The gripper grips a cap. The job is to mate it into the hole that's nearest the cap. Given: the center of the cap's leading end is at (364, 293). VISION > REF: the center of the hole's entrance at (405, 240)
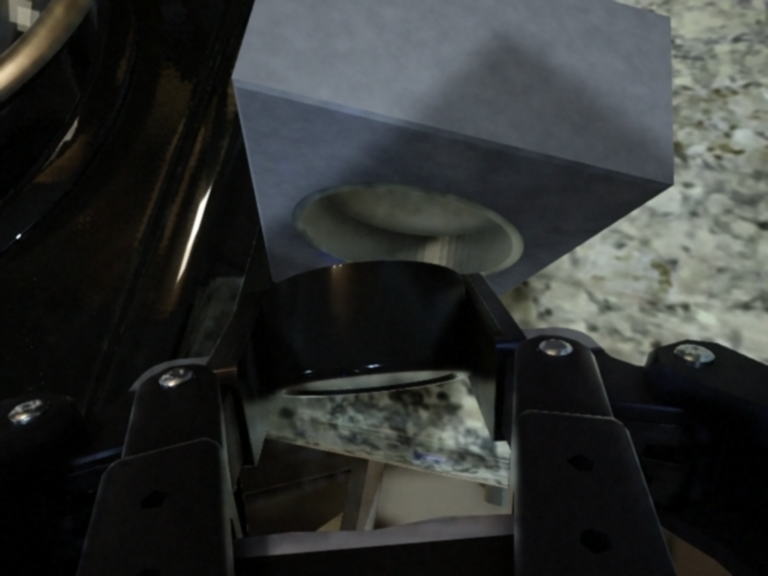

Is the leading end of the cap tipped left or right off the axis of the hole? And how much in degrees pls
left, 15°
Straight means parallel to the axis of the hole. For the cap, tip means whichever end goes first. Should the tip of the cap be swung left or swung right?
It should be swung right.
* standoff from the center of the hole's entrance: 14 mm
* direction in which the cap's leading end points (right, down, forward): [-0.10, -0.95, 0.28]
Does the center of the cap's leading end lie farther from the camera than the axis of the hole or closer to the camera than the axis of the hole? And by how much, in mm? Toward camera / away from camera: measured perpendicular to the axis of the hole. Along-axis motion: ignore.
farther, 1 mm
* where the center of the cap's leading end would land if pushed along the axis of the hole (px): (374, 236)
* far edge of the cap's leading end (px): (363, 316)
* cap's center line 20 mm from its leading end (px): (372, 380)
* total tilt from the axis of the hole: 15°
